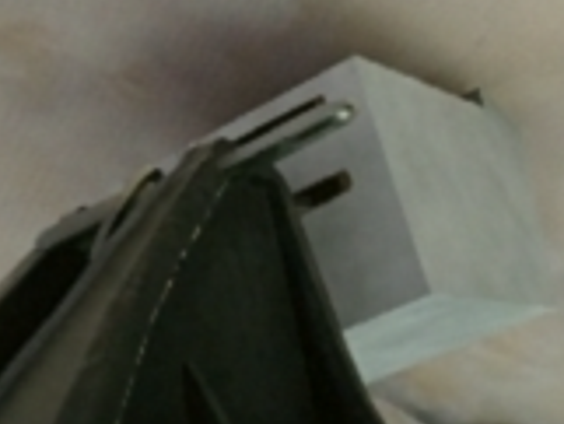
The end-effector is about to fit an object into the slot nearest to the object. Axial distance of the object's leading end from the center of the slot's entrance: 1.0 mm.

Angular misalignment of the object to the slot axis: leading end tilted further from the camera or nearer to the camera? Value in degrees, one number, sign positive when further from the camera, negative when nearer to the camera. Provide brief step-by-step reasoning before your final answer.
If it were straight, the object would be seen about 34° from end-on
It's seen about 30° from end-on
Its rear end leans 34 - 30 = 4° nearer to the camera, so its leading end points further from the camera
Answer: 4

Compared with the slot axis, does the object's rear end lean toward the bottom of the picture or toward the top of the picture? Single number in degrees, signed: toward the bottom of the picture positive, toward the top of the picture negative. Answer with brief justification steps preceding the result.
Leading end at (302, 210)
30 mm back along its center line: (172, 208)
If it were straight, that would be at (164, 183)
The difference has a component of 22.9 px toward the bottom of the picture
At about 8.54 px/mm, that's 22.9 / 8.54 = 2.7 mm
Its rear end leans asin(2.7 / 30) = 5° that way, so its leading end points toward the top of the picture
Answer: 5

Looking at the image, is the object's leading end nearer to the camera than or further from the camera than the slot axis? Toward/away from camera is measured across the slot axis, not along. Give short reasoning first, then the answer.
Leading end at (302, 210), slot at (288, 208)
Gap along the axis ≈ 1.0 mm
Pushed straight in, it lands at (305, 211)
Its miss has a component of 17.8 px nearer to the camera
Scale that way ≈ 5.96 px/mm
Offset = 17.8 / 5.96 = 3.0 mm
Answer: Nearer

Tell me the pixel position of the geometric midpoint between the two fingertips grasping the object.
(125, 177)

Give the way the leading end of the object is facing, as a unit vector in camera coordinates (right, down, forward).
[0.52, 0.09, 0.85]

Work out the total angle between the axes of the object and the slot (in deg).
6
